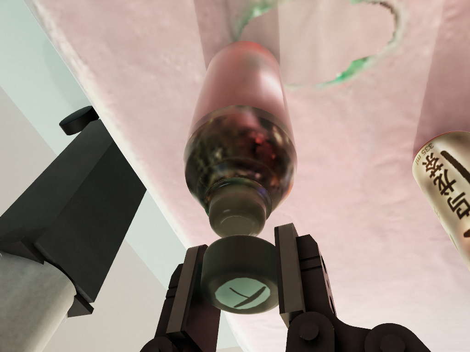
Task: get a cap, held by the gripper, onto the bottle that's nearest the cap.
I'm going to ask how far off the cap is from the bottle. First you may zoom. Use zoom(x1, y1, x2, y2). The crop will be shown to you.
zoom(140, 140, 320, 320)
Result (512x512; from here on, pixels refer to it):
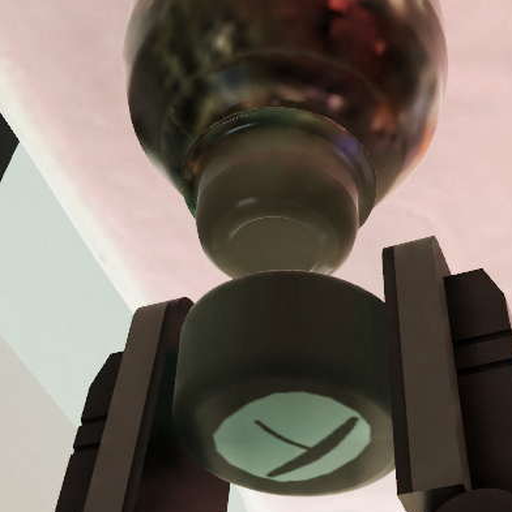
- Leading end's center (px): (295, 337)
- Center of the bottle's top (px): (274, 249)
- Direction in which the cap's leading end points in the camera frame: [0.06, -0.60, 0.80]
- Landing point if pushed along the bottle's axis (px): (302, 221)

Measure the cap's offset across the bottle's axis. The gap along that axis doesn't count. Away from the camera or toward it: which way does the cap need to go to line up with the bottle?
away

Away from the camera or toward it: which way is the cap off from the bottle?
toward

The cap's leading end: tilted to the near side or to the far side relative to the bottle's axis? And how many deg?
2° to the near side

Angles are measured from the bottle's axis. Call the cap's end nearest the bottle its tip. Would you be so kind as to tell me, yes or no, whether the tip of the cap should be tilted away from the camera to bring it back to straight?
Yes
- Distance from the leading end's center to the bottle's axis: 7.4 mm
